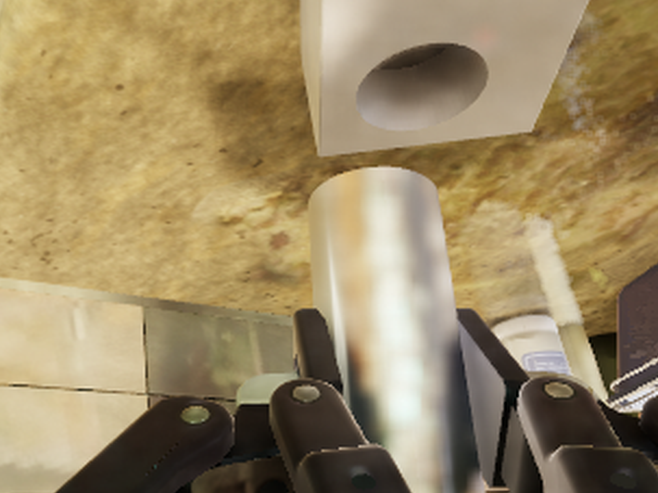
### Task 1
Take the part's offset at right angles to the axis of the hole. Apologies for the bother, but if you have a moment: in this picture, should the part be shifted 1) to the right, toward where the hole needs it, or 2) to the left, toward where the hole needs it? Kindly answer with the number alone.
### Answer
1
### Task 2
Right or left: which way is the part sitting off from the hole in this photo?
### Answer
left
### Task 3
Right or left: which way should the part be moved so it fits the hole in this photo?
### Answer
right
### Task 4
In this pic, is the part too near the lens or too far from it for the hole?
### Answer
Too near
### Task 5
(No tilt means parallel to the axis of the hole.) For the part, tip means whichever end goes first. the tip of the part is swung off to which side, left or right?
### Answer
right
